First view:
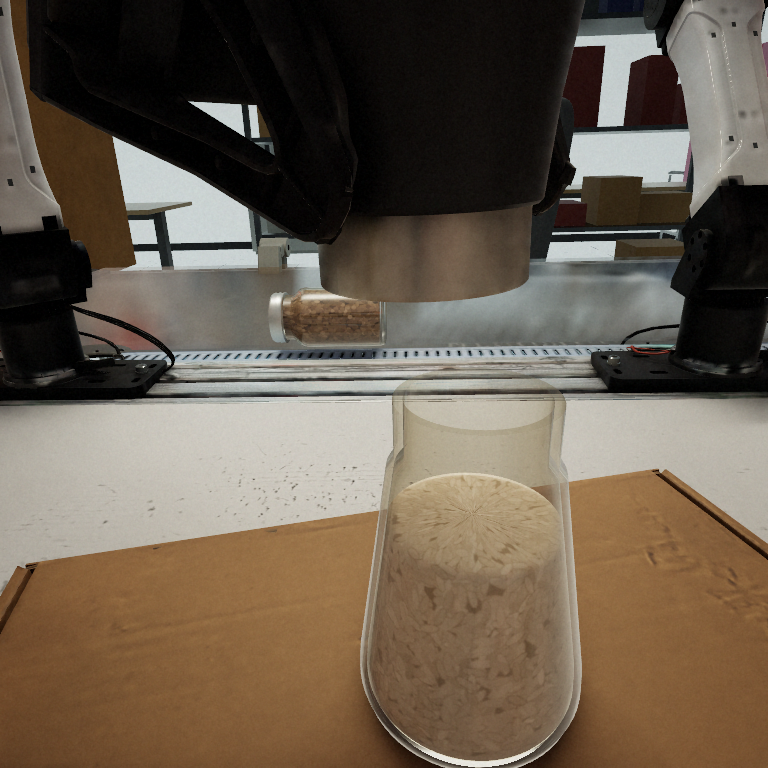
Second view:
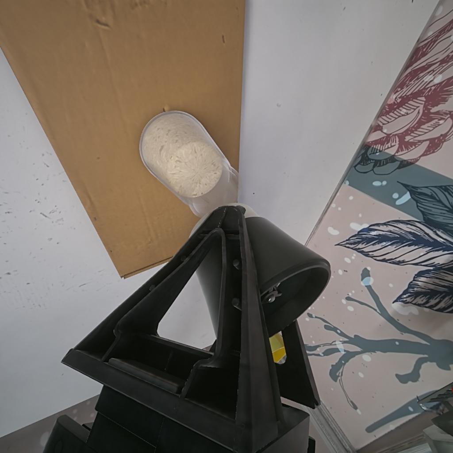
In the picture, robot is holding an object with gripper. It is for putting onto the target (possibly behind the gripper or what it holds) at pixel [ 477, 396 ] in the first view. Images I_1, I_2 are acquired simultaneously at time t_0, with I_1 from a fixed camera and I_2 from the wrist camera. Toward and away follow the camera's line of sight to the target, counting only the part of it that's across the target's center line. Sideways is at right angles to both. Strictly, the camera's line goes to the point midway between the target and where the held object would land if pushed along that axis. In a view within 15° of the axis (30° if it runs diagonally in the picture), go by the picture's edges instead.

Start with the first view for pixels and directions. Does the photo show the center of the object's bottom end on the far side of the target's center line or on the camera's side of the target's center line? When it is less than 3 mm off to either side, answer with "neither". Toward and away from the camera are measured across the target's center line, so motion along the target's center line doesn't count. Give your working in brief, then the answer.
The first view: leading end at (423, 278), target at (477, 396)
The second view: leading end at (223, 234), target at (216, 194)
Let g be the gap along the axis, d the offset away from the first view's camera, and s the offset to the right in the first view
s ≈ -12.8 mm
In the first view it looks 26.5 mm out along the axis: 0.92 g + 0.39 d + 0.02 s = 26.5
In the second view it looks 20.7 mm out along the axis: 0.67 g - 0.58 d - 0.46 s = 20.7
Solving: g = 26.8 mm, d = 5.4 mm
So: far side
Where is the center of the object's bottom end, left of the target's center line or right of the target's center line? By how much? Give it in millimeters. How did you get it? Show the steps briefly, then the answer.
Leading end at (423, 278), target at (477, 396)
Gap along the axis ≈ 26.7 mm
Pushed straight on, it lands at (423, 386)
Its miss has a component of 53.8 px left
Scale that way ≈ 4.19 px/mm
Offset = 53.8 / 4.19 = 12.8 mm
So: 12.8 mm left
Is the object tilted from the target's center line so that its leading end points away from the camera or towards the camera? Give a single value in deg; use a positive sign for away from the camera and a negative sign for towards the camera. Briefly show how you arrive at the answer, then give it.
Leading end at (423, 278)
50 mm back along its center line: (418, 23)
If it were straight, that would be at (422, 23)
The difference has a component of 0.0 px towards the camera
At about 1.16 px/mm, that's 0.0 / 1.16 = 0.0 mm
Its rear end leans asin(0.0 / 50) = 0° that way
So: 0
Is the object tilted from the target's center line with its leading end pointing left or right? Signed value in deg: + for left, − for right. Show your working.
Leading end at (423, 278)
50 mm back along its center line: (418, 23)
If it were straight, that would be at (422, 23)
The difference has a component of 4.3 px left
At about 5.12 px/mm, that's 4.3 / 5.12 = 0.8 mm
Its rear end leans asin(0.8 / 50) = 1° that way, so its leading end points right
So: -1
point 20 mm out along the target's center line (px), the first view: (480, 313)
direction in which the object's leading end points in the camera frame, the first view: [0.04, 0.93, 0.37]
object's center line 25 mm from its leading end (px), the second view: (245, 263)
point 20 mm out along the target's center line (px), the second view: (231, 210)
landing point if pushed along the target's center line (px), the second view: (205, 210)
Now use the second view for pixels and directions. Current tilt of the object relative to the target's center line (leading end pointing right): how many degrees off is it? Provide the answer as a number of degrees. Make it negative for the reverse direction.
1
